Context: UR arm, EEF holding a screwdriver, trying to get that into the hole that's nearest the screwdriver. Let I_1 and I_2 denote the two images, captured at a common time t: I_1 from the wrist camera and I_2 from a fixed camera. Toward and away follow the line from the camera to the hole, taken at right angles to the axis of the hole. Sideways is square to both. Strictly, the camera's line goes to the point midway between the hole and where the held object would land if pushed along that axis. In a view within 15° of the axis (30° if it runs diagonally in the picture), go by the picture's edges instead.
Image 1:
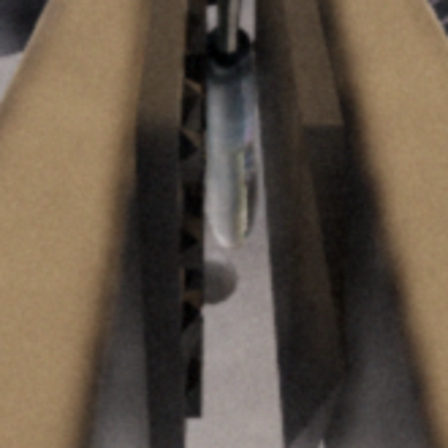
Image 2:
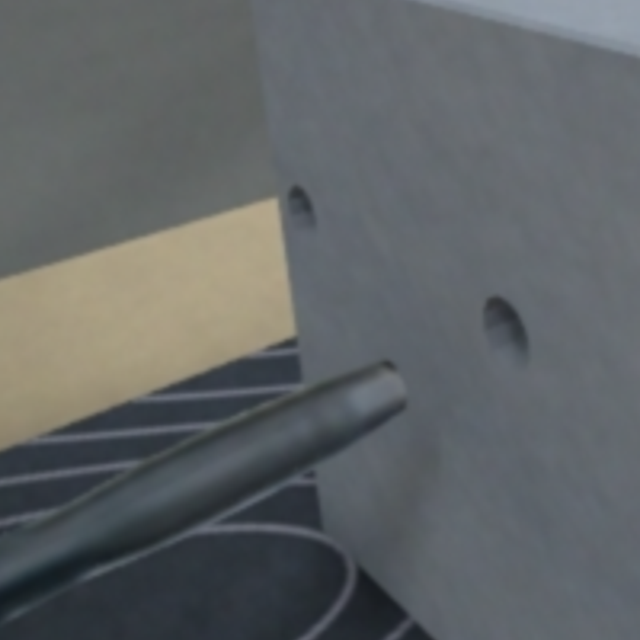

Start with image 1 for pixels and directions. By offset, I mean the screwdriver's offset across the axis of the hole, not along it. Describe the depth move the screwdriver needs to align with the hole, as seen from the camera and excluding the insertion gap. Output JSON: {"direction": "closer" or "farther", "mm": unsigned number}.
{"direction": "closer", "mm": 3.0}
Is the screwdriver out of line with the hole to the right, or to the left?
right
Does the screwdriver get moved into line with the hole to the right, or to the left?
left
